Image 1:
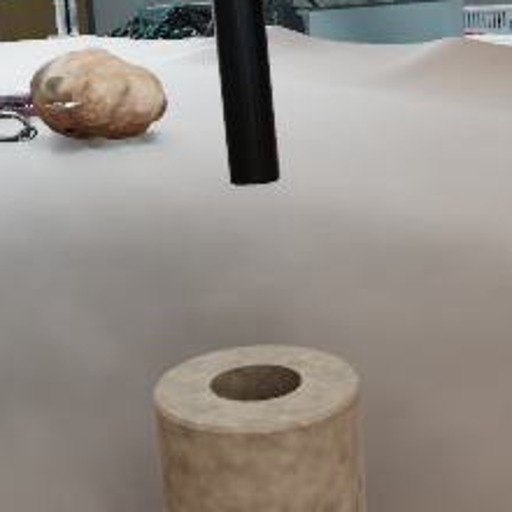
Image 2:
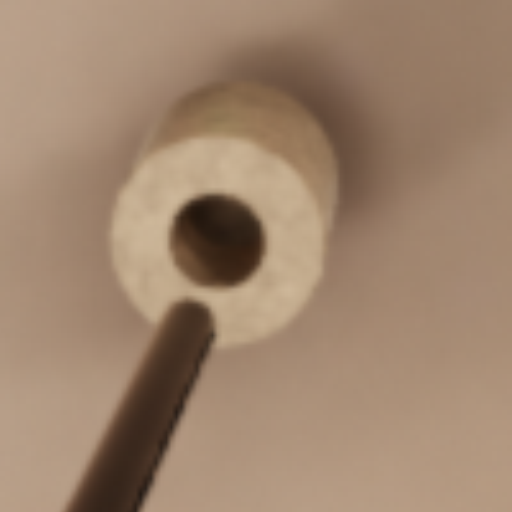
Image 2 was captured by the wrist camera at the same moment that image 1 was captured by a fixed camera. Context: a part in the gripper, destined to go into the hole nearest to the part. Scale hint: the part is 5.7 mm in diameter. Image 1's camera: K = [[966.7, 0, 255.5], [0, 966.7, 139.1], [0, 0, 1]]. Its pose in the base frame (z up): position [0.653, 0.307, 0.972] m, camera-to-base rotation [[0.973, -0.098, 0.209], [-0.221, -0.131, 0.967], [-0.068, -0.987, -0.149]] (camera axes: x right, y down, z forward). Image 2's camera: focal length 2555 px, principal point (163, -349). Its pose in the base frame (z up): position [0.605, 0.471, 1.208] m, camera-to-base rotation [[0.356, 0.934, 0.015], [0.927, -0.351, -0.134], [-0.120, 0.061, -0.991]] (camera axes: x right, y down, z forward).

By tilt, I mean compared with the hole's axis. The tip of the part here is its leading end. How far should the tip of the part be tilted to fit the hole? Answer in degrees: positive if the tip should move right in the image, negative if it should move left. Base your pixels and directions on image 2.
-2°
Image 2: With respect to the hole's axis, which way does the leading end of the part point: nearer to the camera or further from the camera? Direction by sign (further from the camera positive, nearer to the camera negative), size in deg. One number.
+1
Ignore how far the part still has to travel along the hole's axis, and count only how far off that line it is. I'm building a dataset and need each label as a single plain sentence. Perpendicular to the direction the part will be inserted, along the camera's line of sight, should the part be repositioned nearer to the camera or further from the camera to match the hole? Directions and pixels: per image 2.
It should be repositioned nearer to the camera.
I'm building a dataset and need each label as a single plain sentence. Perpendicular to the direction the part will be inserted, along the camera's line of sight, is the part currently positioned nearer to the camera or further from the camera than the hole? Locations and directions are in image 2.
It is positioned further from the camera.
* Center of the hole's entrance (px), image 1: (255, 382)
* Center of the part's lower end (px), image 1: (255, 179)
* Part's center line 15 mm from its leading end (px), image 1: (242, 49)
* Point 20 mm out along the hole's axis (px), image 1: (244, 218)
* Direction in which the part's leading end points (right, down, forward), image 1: [0.10, 0.98, 0.17]
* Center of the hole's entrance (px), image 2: (216, 241)
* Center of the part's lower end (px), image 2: (189, 326)
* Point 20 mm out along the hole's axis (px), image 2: (198, 296)
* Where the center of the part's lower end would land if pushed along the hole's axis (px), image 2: (213, 256)
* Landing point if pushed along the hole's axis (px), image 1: (269, 383)
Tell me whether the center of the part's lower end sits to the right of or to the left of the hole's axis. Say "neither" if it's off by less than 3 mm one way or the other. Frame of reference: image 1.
neither
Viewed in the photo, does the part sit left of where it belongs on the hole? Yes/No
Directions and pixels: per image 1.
No
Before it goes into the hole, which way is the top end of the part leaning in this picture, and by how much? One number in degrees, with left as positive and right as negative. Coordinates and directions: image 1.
2°
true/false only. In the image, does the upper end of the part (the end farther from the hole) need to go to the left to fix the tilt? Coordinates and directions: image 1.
false
